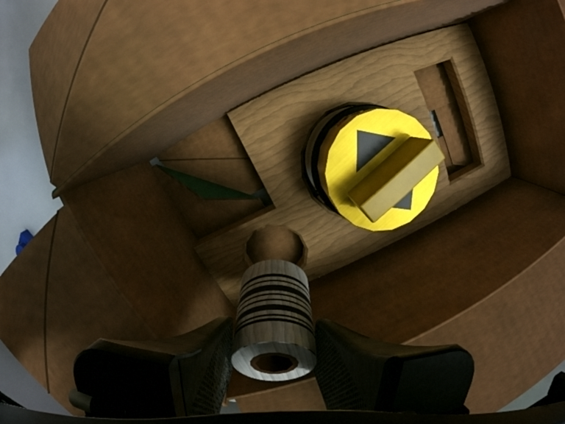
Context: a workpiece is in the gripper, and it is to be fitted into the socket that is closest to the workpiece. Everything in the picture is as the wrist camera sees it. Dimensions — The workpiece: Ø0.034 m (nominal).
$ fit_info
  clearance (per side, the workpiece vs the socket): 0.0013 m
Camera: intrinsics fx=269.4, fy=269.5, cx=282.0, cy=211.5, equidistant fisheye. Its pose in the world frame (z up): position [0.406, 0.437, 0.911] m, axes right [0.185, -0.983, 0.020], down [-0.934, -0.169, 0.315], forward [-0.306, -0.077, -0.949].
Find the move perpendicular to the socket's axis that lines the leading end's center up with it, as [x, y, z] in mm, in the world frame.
[2.1, 0.4, 0.0]
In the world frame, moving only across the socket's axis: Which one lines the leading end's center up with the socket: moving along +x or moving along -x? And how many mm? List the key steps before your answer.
Move right ≈ 0.0 mm, along [0.16, -0.99, 0.00]
Move farther from the camera ≈ -2.2 mm, along [-0.99, -0.16, 0.00]
x: 0.0 × 0.16 + -2.2 × -0.99 = 2.2 mm
So: +x, 2.2 mm
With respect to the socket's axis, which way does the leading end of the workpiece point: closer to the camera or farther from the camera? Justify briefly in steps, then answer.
If it were straight, the workpiece would be seen about 34° from end-on
It's seen about 45° from end-on
Its back end leans 45 - 34 = 11° farther from the camera, so its leading end points closer to the camera
So: Closer
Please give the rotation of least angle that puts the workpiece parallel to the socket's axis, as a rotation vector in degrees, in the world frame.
[-2, 11, 0]
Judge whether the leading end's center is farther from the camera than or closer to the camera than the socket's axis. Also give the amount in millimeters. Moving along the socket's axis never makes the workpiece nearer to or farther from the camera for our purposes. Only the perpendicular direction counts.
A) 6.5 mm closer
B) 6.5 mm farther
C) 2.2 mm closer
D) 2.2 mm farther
D
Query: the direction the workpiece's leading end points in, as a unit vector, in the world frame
[0.19, 0.04, -0.98]
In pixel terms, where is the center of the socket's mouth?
(274,255)
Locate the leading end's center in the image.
(274,284)
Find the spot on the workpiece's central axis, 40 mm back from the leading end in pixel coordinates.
(274,351)
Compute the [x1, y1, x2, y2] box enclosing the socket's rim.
[242, 225, 306, 282]
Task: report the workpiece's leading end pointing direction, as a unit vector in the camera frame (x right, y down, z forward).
[-0.02, -0.50, 0.87]
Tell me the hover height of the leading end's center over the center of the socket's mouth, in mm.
28.3 mm
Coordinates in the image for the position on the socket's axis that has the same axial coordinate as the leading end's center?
(274,280)
